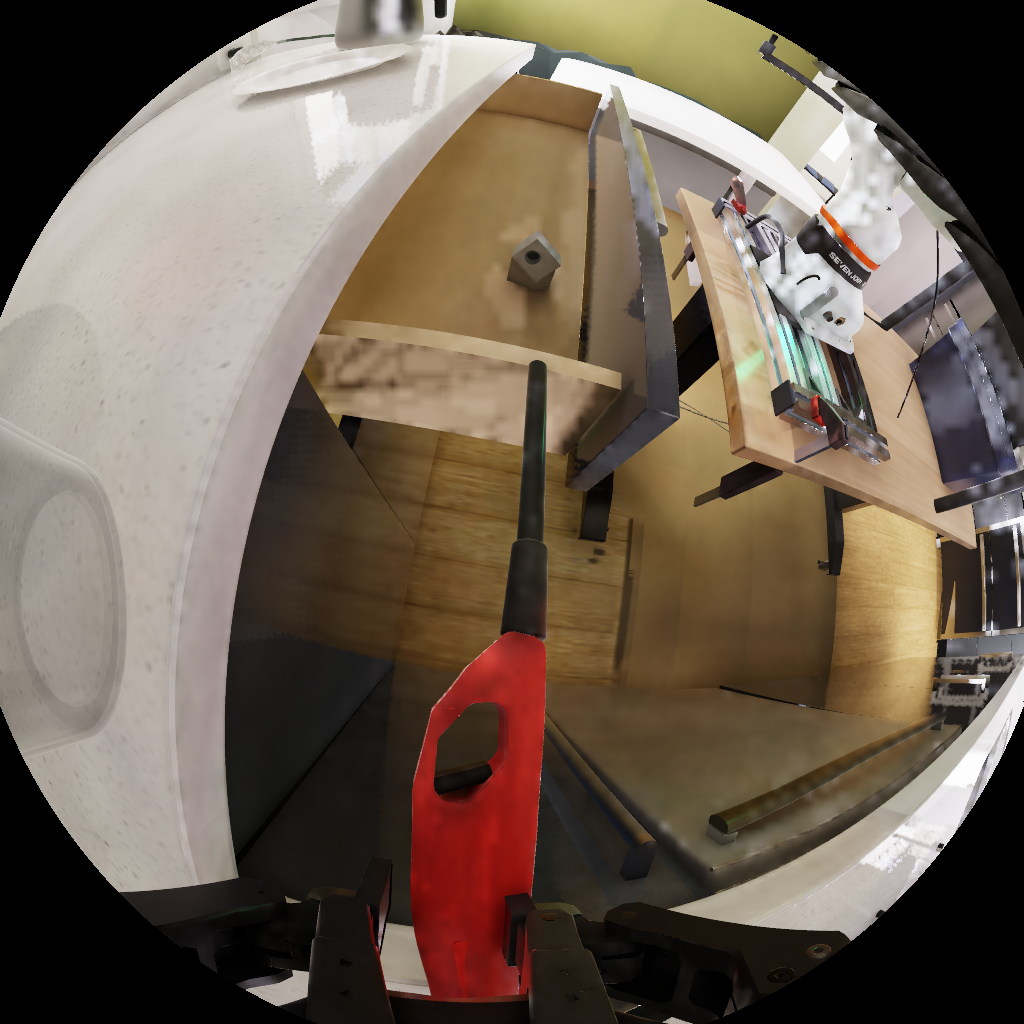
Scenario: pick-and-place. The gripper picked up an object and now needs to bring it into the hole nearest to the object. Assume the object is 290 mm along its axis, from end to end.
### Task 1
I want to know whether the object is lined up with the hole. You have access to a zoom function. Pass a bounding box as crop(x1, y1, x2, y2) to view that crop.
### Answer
crop(430, 170, 690, 430)
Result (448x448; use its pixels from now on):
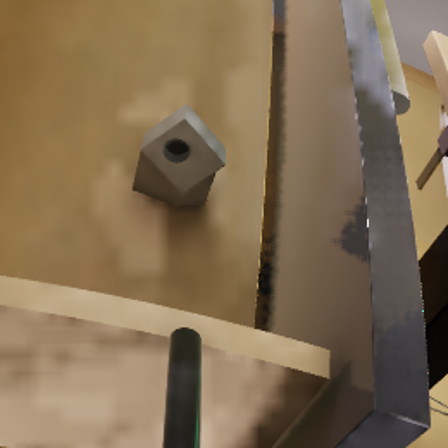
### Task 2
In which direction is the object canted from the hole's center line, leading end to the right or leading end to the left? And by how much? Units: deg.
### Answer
0°
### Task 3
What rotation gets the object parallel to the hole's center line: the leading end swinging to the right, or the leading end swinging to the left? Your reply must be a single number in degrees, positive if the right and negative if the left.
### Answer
0
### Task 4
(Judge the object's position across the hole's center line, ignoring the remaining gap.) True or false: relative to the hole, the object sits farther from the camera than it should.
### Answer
True
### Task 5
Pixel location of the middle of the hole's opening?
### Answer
[176, 150]
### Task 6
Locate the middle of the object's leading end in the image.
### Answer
[185, 339]
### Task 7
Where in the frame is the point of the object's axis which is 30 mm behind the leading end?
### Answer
[182, 404]
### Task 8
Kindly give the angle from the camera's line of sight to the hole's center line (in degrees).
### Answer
20°
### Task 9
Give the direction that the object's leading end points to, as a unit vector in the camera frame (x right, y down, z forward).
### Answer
[0.08, -0.86, 0.51]
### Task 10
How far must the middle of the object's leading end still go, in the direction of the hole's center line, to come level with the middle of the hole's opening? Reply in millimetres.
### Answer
Can't tell exactly from this far: roughly 147 to 182 mm. A closer look would settle it.
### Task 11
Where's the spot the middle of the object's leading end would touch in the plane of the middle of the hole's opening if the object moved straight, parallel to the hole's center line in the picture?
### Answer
[196, 156]
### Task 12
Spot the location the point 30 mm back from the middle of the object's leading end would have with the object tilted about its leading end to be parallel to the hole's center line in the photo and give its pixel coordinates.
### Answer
[181, 403]
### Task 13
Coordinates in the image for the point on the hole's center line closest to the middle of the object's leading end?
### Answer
[153, 331]
